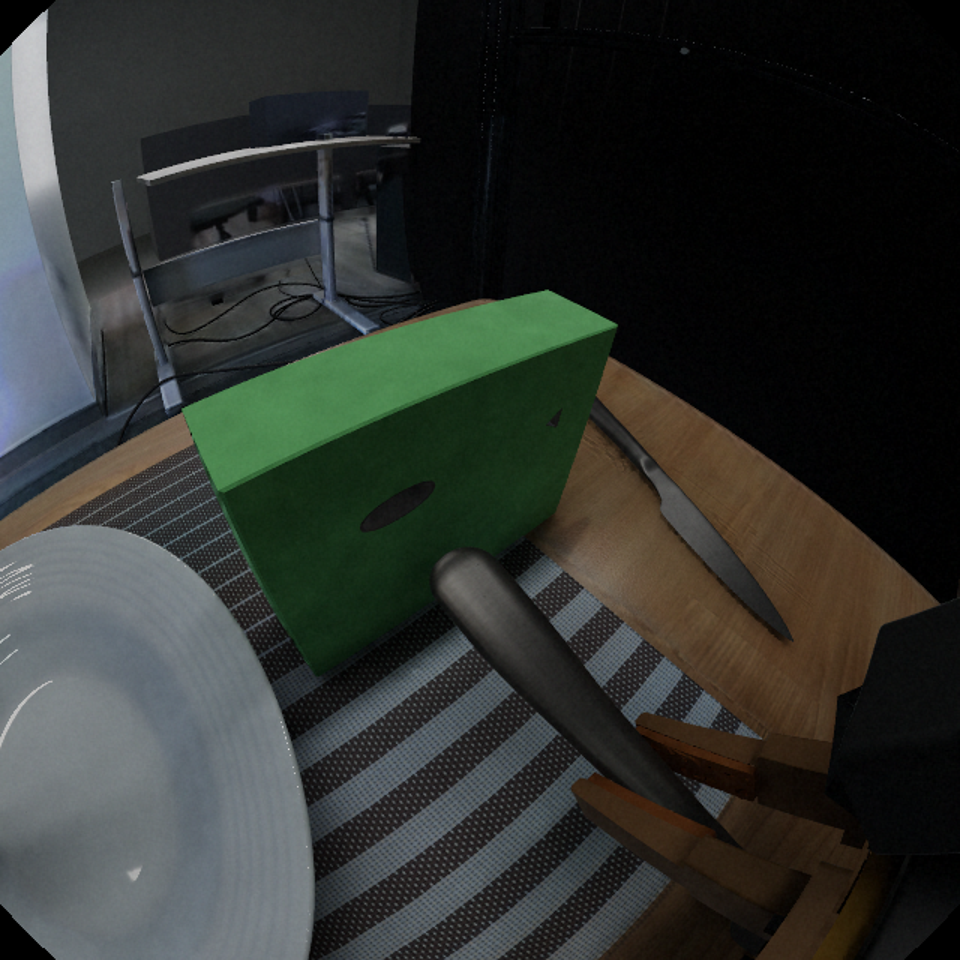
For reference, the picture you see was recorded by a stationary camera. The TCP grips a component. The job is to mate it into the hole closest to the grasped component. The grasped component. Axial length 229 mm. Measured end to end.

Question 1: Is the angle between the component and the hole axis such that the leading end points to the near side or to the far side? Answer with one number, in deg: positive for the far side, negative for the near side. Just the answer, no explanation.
-5.9

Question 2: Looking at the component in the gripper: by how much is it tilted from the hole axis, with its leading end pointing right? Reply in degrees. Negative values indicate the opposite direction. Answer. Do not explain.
+5.8

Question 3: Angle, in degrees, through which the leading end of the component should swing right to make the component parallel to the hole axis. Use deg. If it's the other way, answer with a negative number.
-5.8

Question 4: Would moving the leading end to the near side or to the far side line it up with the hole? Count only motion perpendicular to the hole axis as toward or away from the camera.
near side

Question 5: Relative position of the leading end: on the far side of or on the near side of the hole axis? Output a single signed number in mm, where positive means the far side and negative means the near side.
+5.8

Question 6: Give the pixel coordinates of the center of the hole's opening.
x=399, y=506

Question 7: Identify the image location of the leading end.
x=446, y=554

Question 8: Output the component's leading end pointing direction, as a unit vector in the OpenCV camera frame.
[-0.62, -0.68, 0.38]

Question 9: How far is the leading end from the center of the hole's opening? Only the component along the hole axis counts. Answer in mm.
16.8 mm

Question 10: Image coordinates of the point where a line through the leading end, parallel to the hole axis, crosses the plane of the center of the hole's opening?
x=407, y=514

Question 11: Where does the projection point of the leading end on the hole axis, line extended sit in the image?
x=439, y=547
